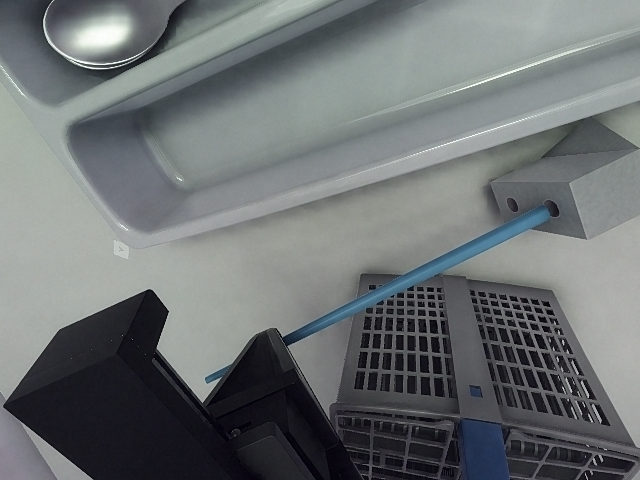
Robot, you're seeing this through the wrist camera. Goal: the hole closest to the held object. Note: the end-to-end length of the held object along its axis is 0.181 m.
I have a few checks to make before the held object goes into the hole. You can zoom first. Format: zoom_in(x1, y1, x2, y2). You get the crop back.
zoom_in(470, 160, 570, 260)
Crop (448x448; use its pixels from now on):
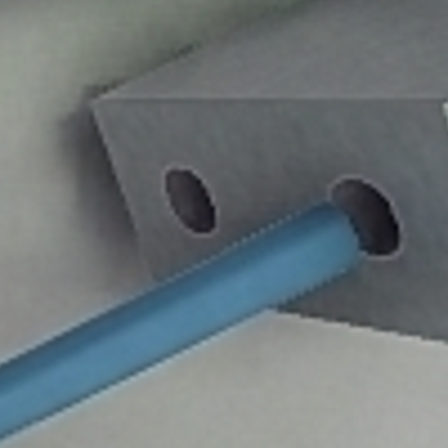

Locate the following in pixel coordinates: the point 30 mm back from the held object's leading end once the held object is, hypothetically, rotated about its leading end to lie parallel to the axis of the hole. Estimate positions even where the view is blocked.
(93, 352)

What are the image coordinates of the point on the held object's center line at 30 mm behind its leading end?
(93, 355)

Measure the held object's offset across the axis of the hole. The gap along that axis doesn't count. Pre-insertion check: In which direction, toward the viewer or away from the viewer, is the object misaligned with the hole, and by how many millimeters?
Away from the viewer, 1.9 mm

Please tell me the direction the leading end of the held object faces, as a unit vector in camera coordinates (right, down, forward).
[0.90, -0.44, 0.03]

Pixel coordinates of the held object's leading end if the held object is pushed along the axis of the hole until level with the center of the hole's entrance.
(357, 224)

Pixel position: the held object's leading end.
(339, 233)

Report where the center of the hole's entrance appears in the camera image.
(365, 217)

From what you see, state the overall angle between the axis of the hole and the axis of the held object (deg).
1°
